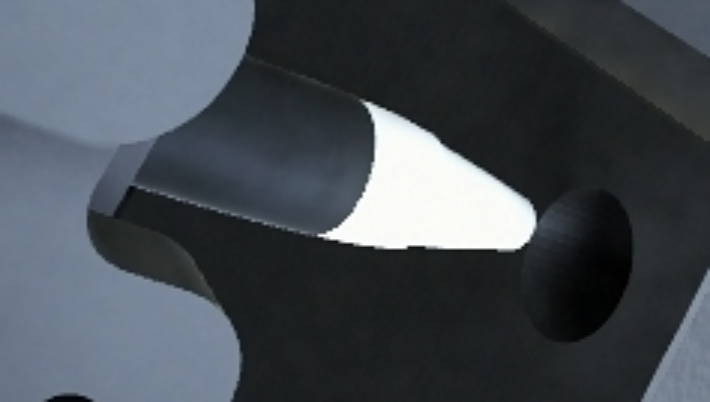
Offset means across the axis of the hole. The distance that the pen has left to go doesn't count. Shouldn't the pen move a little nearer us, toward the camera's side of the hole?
Yes
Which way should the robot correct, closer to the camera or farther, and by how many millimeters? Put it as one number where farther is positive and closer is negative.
-4.1 mm
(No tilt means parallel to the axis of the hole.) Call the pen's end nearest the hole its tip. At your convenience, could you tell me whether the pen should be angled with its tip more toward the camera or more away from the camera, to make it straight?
Away
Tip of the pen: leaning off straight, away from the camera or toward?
Toward
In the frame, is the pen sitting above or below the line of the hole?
Above
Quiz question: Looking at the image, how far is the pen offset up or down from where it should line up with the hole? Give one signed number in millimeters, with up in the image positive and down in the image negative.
+1.5 mm
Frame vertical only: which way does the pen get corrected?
Toward the bottom
